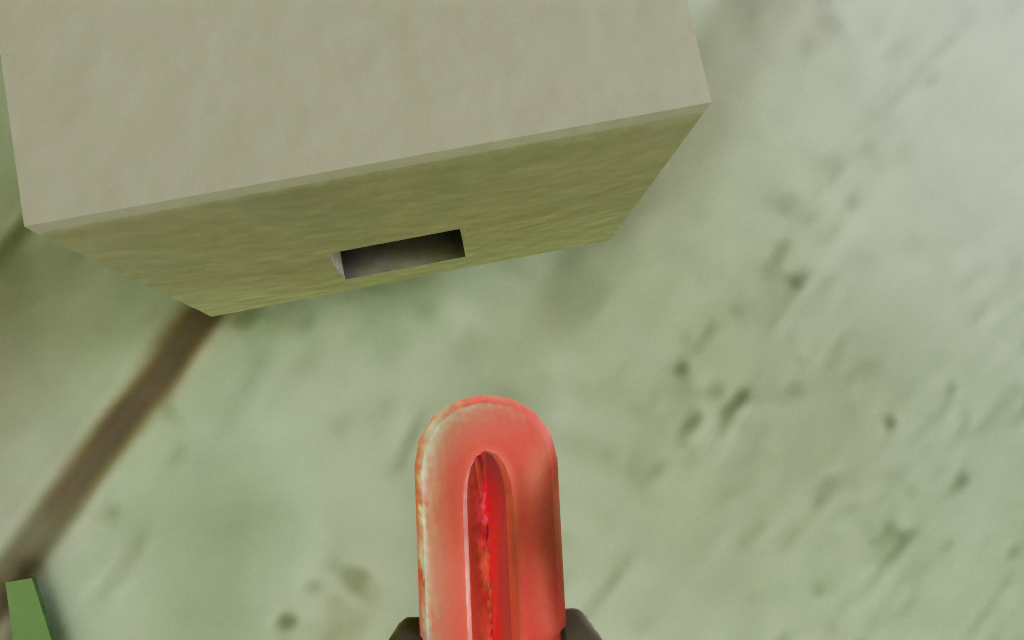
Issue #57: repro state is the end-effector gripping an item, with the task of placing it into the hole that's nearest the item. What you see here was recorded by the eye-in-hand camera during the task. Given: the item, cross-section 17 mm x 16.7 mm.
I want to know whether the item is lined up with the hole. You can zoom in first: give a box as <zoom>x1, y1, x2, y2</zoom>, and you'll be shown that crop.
<zoom>80, 30, 690, 640</zoom>
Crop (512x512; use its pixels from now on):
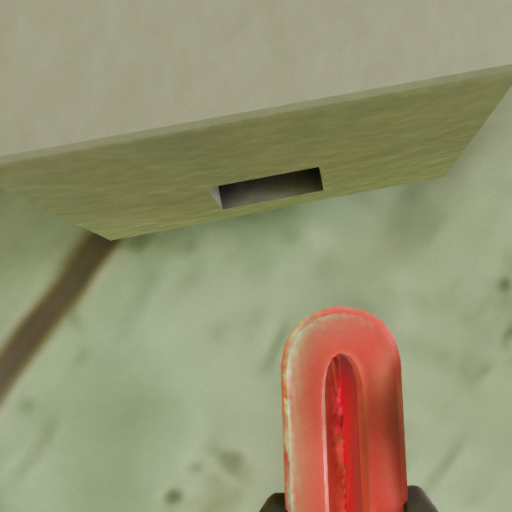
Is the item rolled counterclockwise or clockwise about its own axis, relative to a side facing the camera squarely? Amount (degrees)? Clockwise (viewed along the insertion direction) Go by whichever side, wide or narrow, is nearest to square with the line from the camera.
0.9° clockwise
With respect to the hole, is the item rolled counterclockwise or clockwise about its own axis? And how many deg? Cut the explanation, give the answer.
0.4° counterclockwise
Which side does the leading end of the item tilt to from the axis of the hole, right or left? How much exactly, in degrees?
9.0° right
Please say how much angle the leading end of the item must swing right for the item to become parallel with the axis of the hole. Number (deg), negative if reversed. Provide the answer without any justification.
-9.0
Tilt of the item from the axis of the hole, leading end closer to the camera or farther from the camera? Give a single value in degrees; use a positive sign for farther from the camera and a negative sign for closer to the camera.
-0.8
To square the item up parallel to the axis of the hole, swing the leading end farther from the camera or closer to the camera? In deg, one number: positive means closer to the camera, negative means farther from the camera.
-0.8
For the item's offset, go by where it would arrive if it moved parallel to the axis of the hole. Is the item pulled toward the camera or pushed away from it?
pulled
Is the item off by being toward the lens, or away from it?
Toward the lens, 6.0 mm.
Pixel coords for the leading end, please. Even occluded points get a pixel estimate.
(337, 308)
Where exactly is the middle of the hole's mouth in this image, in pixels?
(269, 189)
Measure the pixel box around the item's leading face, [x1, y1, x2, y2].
[304, 304, 373, 311]
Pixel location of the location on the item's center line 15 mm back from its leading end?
(342, 407)
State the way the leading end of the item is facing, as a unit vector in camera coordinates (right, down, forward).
[-0.05, -0.99, 0.12]
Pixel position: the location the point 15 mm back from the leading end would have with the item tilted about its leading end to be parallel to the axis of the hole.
(357, 406)
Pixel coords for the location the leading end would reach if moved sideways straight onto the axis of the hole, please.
(294, 318)
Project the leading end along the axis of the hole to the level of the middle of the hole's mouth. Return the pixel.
(310, 173)
